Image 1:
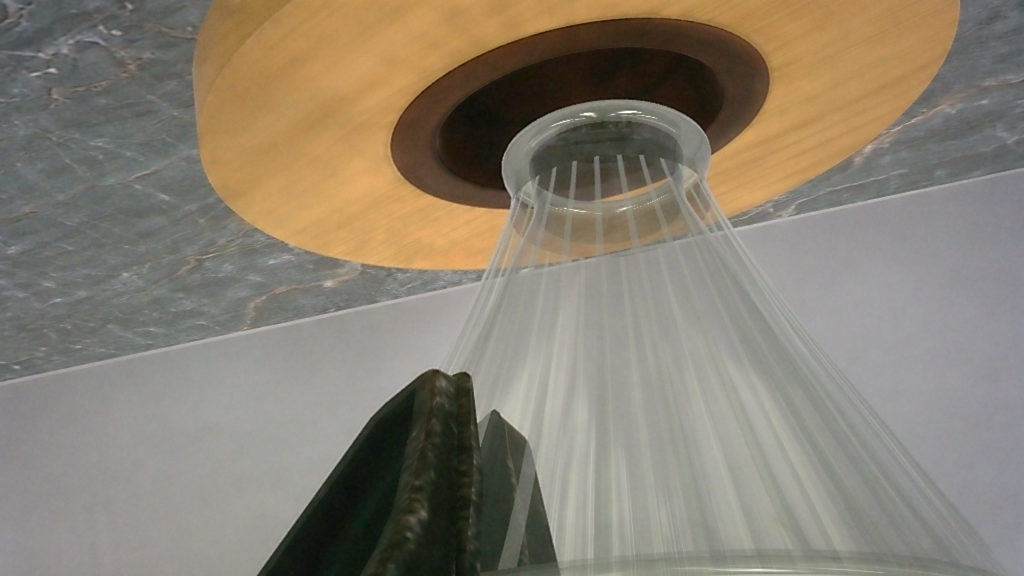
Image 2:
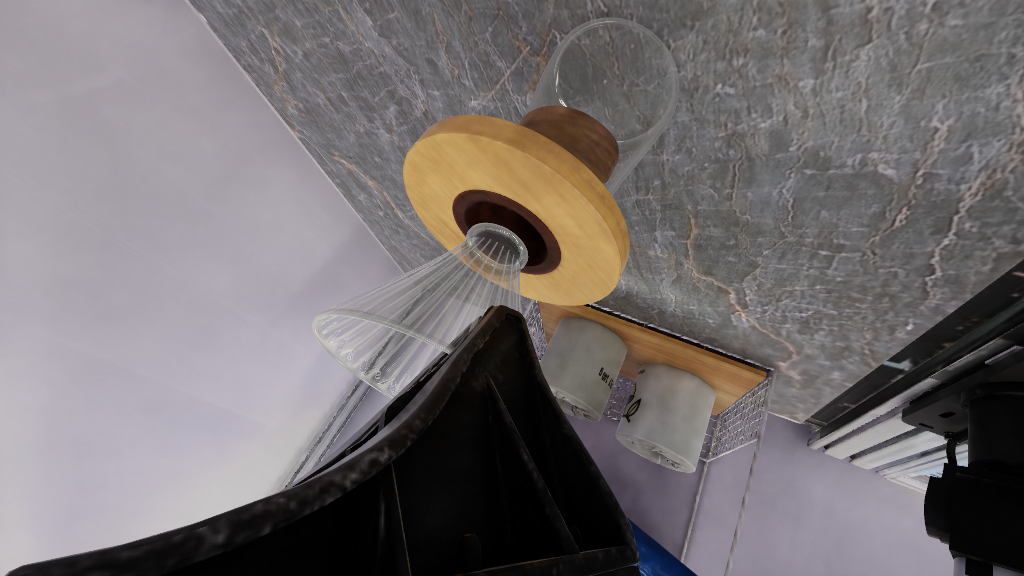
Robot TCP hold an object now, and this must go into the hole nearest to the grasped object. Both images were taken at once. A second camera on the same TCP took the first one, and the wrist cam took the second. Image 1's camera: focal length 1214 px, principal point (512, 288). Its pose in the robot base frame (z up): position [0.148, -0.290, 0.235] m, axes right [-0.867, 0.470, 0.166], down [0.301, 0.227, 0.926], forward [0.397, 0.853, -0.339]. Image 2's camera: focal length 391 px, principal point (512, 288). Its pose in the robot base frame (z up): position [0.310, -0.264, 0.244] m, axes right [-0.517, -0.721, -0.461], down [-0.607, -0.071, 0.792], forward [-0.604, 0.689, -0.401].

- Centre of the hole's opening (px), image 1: (580, 127)
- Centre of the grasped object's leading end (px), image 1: (605, 157)
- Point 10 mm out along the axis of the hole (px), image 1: (592, 183)
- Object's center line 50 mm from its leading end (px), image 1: (632, 451)
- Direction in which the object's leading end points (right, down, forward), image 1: [-0.04, -0.89, 0.46]
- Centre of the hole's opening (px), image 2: (504, 236)
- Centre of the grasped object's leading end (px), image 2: (497, 246)
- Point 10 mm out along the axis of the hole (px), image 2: (495, 251)
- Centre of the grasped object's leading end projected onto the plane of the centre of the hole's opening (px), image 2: (502, 239)
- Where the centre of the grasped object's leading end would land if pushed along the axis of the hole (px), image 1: (599, 130)

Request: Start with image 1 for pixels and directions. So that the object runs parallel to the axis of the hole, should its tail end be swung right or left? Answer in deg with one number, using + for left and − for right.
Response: -6

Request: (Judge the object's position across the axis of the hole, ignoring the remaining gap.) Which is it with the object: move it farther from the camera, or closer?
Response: Move it closer to the camera, 2.3 mm.

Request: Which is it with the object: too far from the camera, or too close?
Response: Too far from the camera, 2.3 mm.

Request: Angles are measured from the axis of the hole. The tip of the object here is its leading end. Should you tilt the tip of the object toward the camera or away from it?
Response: toward
